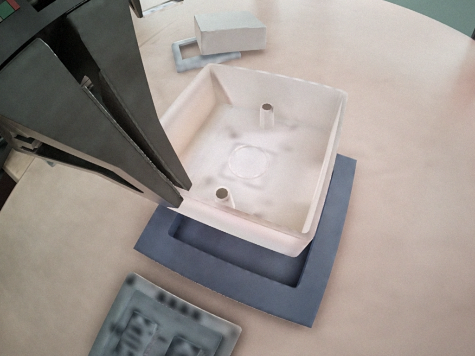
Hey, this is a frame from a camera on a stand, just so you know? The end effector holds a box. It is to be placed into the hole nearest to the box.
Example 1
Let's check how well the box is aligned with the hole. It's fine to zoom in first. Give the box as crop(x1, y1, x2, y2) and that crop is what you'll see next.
crop(100, 20, 390, 310)
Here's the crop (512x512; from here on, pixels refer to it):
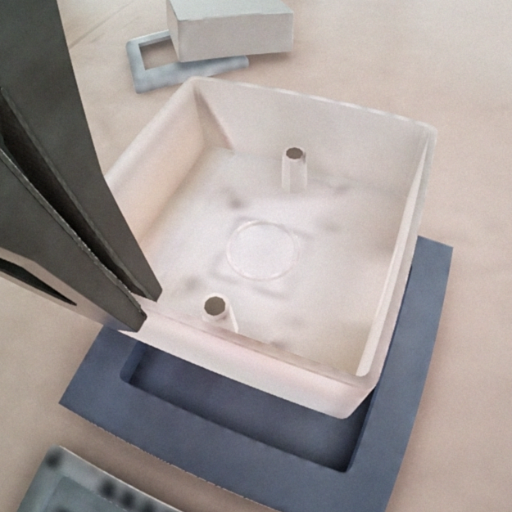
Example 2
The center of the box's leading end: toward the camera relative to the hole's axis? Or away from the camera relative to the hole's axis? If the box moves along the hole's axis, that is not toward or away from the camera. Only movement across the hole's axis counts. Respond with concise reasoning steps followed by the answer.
Bottom at (262, 252), hole at (274, 319)
Gap along the axis ≈ 29.1 mm
Pushed straight in, it lands at (265, 296)
Its miss has a component of 22.7 px away from the camera
Scale that way ≈ 2.38 px/mm
Offset = 22.7 / 2.38 = 9.5 mm
Final answer: away
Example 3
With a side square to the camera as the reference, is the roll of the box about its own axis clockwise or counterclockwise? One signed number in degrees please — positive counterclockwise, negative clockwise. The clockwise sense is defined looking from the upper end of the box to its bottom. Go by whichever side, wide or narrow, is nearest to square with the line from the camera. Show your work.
Across its bottom, its midline runs from (152, 219) to (389, 293)
Square to the camera, that would run from (136, 264) to (389, 242)
So it's rolled about 27° clockwise
Final answer: -27
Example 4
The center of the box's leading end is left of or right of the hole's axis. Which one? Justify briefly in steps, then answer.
Bottom at (262, 252), hole at (274, 319)
Gap along the axis ≈ 29.1 mm
Pushed straight in, it lands at (265, 296)
Its miss has a component of 8.5 px left
Scale that way ≈ 2.69 px/mm
Offset = 8.5 / 2.69 = 3.2 mm
Final answer: left
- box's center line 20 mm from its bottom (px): (259, 212)
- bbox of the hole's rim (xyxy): [116, 203, 413, 475]
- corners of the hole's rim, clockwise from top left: (218, 203), (413, 262), (348, 475), (116, 378)
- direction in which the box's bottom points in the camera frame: [0.09, 0.51, 0.85]
